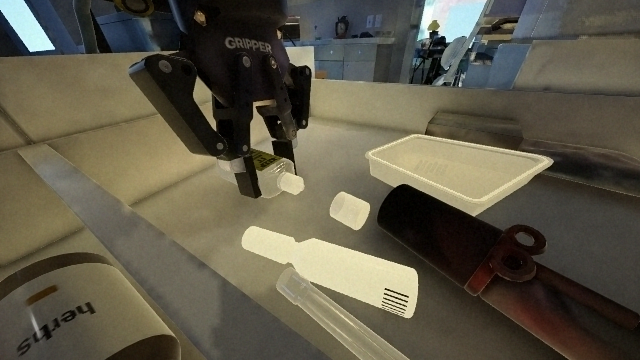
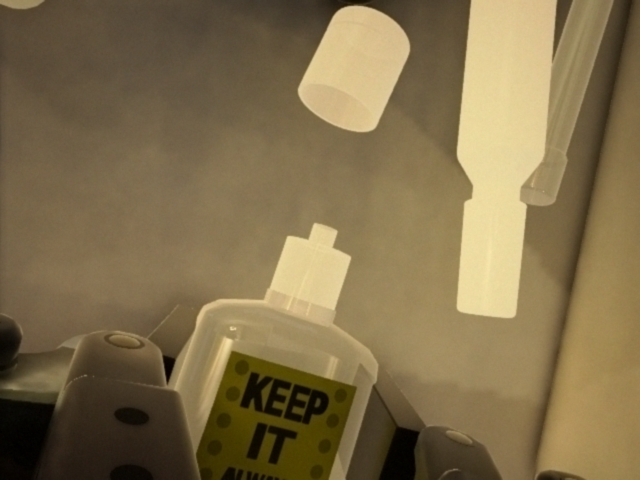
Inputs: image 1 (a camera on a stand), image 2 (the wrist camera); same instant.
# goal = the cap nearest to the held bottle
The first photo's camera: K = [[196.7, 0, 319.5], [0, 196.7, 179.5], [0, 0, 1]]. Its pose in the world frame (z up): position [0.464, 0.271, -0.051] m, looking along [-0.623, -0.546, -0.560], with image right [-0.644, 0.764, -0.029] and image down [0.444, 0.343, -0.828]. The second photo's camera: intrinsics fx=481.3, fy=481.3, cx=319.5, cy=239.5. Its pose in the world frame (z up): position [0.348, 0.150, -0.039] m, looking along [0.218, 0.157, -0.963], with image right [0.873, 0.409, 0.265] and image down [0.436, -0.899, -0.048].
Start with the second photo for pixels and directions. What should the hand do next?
Swing the held bottle's back end 6 degrees left, pivoting on its leading end. Shift the held bottle 10 mm left and 6 mm to the far side. Then push it straight in.
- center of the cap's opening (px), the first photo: (338, 204)
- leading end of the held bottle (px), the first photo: (302, 187)
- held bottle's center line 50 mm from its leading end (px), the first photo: (261, 172)
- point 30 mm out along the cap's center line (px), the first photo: (310, 190)
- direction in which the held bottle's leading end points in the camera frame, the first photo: [0.83, 0.28, -0.48]
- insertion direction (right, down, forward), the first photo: [0.76, 0.34, -0.55]
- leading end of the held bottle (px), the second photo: (325, 227)
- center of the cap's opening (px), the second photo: (337, 108)
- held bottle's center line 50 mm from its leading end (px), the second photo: (256, 435)
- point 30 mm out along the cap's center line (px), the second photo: (289, 210)
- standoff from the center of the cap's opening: 31 mm
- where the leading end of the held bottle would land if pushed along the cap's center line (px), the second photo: (376, 115)
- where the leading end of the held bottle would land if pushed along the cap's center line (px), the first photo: (331, 202)
